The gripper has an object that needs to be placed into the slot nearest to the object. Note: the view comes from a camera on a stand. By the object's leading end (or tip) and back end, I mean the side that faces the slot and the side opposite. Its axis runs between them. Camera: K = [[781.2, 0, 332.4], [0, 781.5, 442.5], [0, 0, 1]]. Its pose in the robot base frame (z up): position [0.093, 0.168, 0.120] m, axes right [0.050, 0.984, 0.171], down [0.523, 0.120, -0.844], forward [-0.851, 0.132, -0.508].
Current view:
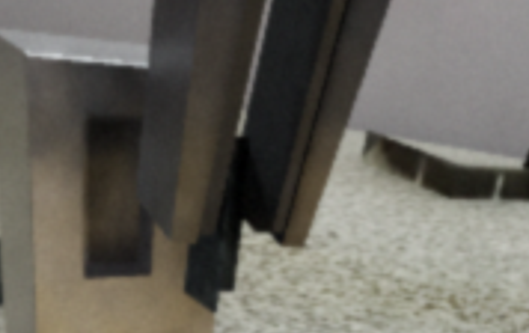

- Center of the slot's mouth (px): x=120, y=200
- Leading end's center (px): x=215, y=215
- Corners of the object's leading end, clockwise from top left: x=197, y=130, x=251, y=137, x=231, y=290, x=180, y=289
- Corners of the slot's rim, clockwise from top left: x=84, y=113, x=158, y=118, x=151, y=275, x=84, y=279
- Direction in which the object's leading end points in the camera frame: [-0.55, -0.44, 0.71]
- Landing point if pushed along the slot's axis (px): x=165, y=178
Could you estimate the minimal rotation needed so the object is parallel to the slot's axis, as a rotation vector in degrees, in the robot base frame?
[-3, 4, 0]
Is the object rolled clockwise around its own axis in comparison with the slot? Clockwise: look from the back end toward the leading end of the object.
Yes
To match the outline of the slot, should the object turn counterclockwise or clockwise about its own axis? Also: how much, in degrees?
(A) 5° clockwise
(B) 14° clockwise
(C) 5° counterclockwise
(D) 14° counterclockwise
C
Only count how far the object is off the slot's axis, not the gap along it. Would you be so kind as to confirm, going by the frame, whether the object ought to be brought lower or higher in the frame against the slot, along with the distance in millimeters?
Lower, 2.2 mm
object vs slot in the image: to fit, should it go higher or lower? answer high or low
low
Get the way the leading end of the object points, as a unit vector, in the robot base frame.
[-0.86, -0.50, -0.09]
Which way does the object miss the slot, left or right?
right
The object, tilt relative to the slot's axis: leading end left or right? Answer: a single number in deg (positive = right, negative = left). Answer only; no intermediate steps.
-1
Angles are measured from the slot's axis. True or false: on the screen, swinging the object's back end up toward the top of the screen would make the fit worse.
True
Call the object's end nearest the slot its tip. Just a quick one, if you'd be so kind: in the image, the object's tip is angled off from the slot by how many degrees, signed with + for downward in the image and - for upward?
+5°
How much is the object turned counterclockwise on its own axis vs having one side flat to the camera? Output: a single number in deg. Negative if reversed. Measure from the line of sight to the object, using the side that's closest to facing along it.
20
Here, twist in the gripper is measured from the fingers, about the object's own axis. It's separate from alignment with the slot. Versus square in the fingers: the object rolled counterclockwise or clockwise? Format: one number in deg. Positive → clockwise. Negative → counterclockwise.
0
